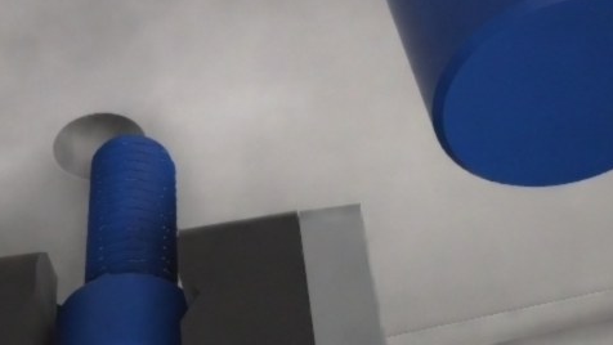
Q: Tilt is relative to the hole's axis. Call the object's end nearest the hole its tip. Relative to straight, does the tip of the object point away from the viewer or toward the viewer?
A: away

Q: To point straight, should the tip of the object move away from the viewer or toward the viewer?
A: toward

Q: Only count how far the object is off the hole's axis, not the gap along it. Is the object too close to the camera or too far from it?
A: Too close

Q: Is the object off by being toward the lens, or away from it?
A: Toward the lens, 1.6 mm.

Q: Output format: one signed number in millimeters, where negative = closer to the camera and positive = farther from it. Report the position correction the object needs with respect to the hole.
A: 1.6

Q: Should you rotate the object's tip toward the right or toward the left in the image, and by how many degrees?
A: Toward the left, 5.5°

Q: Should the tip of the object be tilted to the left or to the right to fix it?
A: The tip should be tilted to the left.

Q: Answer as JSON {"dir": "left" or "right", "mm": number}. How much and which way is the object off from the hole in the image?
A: {"dir": "right", "mm": 2.9}

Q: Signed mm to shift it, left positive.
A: 2.9 mm

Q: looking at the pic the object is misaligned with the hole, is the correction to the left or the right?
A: to the left
